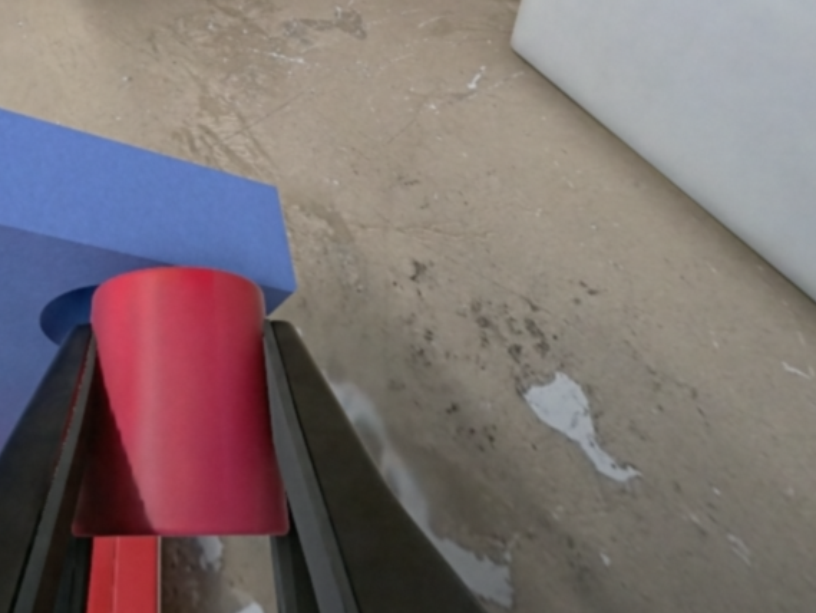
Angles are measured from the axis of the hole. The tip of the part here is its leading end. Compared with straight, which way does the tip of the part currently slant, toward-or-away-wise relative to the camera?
Toward the camera
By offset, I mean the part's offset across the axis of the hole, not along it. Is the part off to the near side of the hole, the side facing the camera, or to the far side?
near
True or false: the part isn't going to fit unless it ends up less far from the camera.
False
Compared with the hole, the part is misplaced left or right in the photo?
Right
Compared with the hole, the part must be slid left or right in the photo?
Left
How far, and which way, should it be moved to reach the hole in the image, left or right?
11.3 mm left
